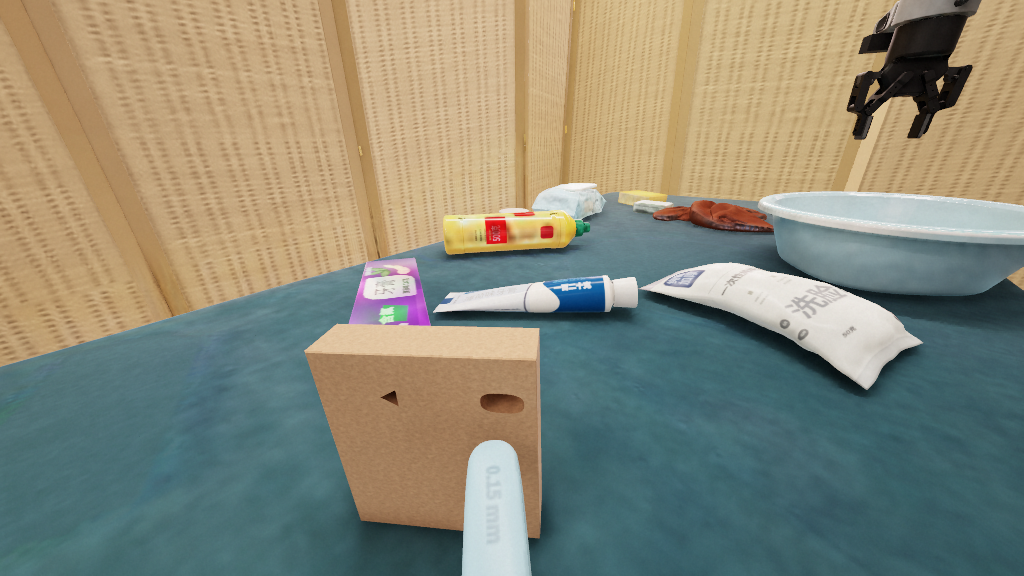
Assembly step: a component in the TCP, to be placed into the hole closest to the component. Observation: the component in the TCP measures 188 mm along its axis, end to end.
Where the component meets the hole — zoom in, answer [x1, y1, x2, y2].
[320, 306, 590, 576]
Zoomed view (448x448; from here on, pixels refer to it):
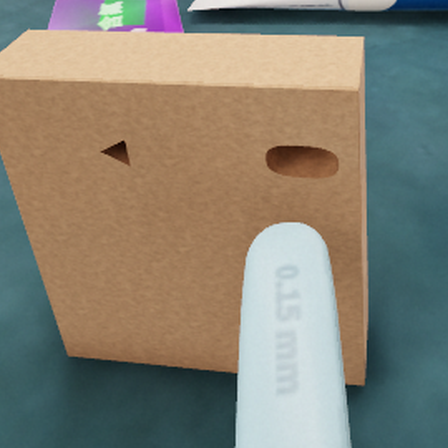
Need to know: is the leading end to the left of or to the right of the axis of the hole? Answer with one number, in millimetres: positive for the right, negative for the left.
0
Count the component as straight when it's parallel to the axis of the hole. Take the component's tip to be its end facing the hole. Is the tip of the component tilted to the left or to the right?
The tip is tilted to the left.
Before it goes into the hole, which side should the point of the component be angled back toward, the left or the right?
It should be angled back toward the right.
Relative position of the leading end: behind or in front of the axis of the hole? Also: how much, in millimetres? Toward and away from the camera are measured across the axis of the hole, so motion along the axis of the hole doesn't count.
1 mm behind
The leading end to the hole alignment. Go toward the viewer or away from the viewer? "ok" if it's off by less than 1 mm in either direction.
ok
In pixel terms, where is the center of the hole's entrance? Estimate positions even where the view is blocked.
(302, 162)
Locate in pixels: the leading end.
(287, 225)
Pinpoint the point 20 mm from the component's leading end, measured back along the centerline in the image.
(287, 330)
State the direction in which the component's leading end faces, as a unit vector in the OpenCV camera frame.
[-0.05, -0.42, 0.91]
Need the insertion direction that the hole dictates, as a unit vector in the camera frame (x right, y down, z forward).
[0.12, -0.39, 0.91]
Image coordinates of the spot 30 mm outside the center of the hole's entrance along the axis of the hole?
(275, 289)
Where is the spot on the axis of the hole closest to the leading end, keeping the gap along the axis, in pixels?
(289, 222)
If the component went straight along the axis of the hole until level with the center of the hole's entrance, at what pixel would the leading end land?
(300, 164)
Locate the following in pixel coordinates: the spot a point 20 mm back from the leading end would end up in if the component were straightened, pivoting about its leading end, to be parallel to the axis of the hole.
(265, 327)
